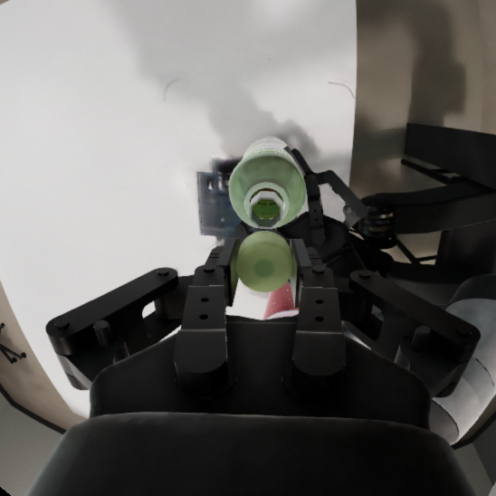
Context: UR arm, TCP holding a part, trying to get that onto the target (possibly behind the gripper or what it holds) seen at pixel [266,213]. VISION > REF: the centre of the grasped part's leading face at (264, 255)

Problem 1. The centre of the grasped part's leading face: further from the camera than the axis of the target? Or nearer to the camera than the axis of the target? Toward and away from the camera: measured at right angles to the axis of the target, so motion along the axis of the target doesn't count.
further

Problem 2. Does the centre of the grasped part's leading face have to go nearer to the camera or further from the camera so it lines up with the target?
nearer

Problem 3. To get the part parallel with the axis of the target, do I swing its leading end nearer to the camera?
yes

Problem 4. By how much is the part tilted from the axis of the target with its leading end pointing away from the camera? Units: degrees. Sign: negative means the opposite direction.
8
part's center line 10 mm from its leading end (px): (264, 262)
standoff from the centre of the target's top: 36.8 mm
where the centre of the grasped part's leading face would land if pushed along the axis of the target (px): (265, 229)
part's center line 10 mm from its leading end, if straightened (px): (264, 264)
